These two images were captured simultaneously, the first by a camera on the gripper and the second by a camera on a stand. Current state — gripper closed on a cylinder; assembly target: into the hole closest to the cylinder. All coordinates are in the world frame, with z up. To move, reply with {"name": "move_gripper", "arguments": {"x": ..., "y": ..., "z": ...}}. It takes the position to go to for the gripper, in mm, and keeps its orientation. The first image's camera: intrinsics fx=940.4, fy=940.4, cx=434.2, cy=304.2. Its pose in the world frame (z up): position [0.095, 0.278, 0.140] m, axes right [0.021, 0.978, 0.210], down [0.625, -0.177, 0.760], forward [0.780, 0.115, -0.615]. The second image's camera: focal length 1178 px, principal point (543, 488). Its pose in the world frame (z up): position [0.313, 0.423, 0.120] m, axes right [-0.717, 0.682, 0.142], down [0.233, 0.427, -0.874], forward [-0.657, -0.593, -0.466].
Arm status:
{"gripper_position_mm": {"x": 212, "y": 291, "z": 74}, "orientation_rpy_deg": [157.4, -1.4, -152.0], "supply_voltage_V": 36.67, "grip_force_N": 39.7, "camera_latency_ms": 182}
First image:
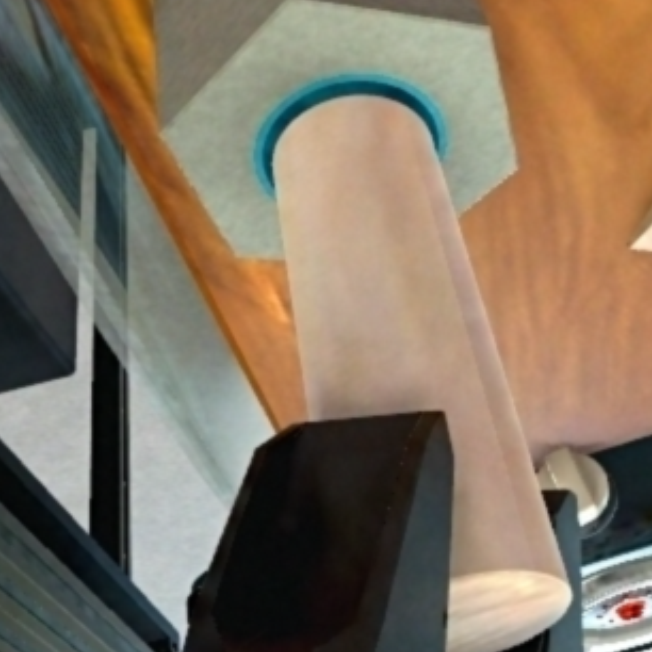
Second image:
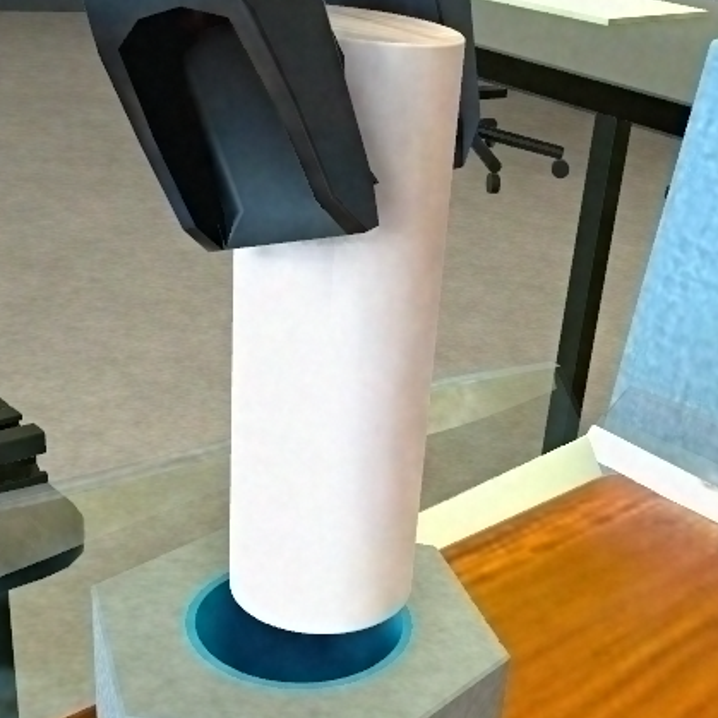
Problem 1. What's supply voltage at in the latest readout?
36.67 V
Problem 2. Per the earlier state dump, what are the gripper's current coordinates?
{"x": 212, "y": 291, "z": 74}
